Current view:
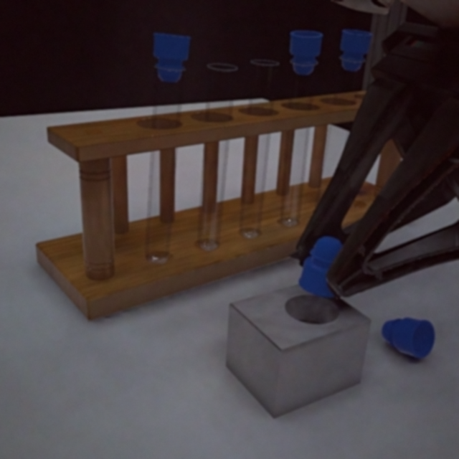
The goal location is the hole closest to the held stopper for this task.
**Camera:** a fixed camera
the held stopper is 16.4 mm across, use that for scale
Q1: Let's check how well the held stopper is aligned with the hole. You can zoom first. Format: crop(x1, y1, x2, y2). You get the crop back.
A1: crop(260, 210, 390, 340)
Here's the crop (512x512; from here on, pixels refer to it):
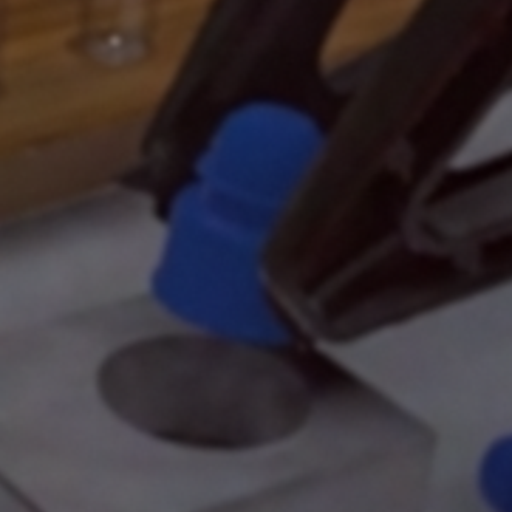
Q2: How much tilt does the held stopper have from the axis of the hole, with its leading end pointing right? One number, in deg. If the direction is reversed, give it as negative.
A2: -7
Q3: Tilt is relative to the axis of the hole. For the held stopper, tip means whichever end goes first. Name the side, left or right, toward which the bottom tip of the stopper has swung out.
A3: left
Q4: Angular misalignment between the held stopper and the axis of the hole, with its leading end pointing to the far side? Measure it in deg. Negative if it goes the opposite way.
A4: -5
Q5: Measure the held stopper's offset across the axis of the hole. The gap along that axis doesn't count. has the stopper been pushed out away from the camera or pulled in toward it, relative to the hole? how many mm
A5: pushed out away from the camera, 4.9 mm
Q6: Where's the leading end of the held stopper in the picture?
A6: [230, 302]
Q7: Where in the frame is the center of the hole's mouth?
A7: [203, 390]
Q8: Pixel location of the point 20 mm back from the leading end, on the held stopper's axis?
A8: [279, 118]
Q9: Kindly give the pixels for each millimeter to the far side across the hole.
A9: 5.3
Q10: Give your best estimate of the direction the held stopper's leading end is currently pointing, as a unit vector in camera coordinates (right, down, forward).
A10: [-0.18, 0.92, 0.35]
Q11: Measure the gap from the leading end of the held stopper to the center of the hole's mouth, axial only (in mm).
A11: 7.4 mm
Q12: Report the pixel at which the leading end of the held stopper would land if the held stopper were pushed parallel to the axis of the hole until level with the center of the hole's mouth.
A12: [222, 366]
